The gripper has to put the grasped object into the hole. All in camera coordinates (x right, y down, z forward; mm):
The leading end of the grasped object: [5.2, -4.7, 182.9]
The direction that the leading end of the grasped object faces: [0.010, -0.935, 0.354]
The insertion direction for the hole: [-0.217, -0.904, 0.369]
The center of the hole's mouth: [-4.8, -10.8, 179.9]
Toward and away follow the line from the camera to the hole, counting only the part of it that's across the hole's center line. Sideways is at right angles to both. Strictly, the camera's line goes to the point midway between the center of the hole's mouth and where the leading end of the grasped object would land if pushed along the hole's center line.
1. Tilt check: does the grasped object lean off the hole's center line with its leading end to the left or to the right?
right

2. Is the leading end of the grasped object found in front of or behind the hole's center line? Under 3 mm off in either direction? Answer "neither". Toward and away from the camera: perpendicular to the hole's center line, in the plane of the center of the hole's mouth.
behind

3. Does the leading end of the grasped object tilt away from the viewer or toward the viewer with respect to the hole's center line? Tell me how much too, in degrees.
0°

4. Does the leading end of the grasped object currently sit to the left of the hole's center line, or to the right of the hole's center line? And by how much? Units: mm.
right, 8.2 mm
